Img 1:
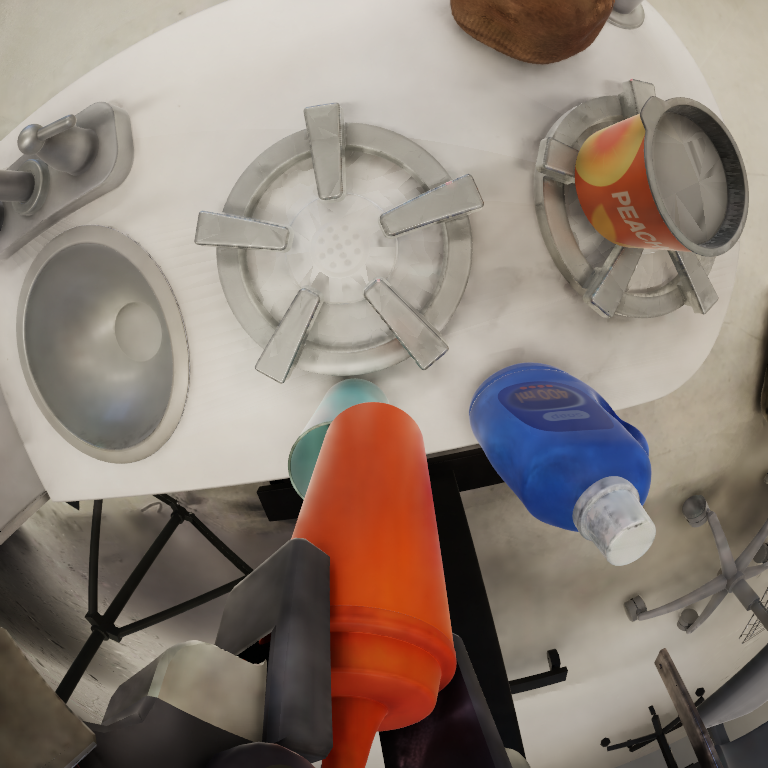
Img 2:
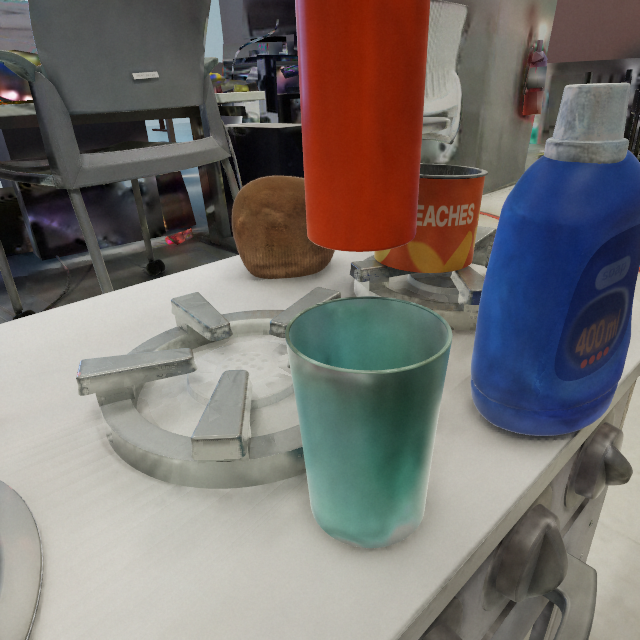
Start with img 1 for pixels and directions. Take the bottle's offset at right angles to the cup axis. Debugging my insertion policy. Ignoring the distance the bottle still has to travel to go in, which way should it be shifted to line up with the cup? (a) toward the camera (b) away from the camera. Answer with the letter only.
b

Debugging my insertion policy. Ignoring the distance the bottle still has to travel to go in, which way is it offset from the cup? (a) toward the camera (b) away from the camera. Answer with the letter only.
a

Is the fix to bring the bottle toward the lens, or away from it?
Away from the lens, 24.4 mm.

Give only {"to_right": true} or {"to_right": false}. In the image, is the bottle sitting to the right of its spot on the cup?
{"to_right": true}
